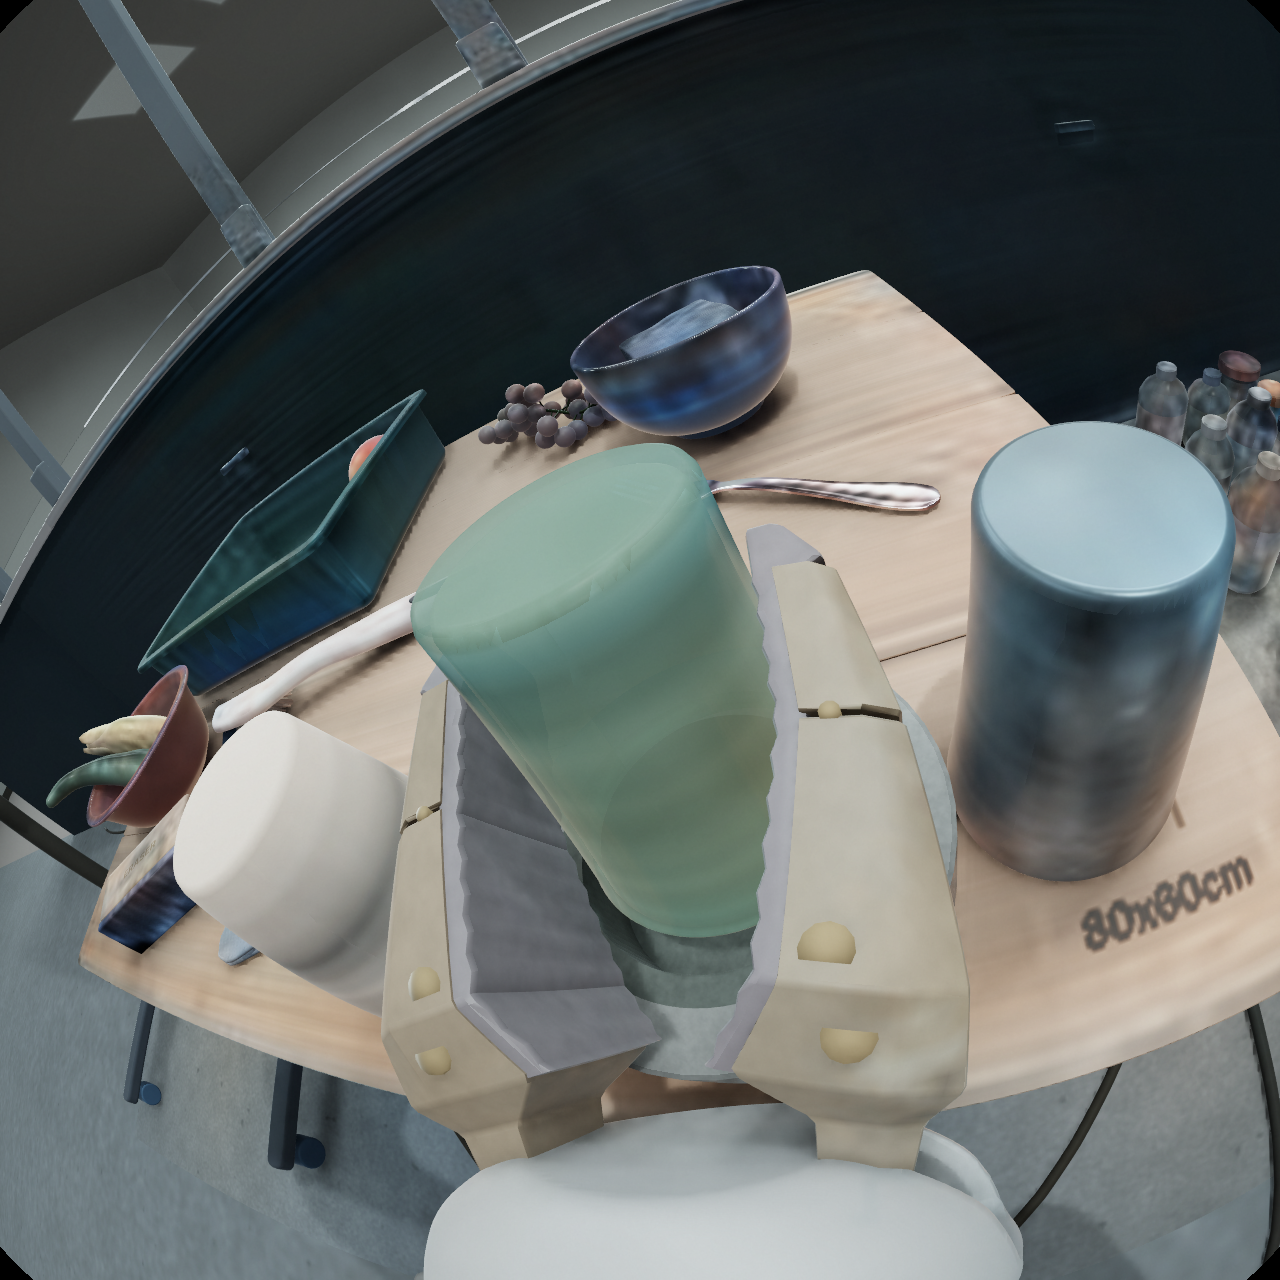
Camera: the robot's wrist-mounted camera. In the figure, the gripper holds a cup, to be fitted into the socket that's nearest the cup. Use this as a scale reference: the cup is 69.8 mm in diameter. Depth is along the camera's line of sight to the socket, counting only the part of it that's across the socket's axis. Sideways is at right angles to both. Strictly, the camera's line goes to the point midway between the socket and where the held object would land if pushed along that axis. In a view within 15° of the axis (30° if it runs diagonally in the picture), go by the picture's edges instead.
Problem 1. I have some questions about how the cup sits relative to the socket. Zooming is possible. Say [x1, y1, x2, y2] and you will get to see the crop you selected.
[440, 390, 1100, 1050]
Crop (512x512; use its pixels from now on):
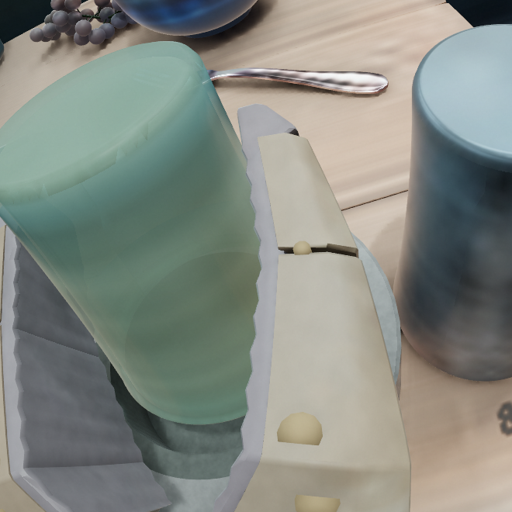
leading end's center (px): x=216, y=324
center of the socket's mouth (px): x=207, y=344
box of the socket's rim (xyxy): [110, 251, 317, 453]
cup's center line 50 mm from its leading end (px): x=147, y=216
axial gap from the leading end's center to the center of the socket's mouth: 6 mm
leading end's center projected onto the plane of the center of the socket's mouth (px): x=222, y=332
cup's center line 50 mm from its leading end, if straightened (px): x=145, y=235

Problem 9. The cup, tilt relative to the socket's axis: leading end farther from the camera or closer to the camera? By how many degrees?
closer, 6.3 degrees
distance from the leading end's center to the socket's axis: 6 mm
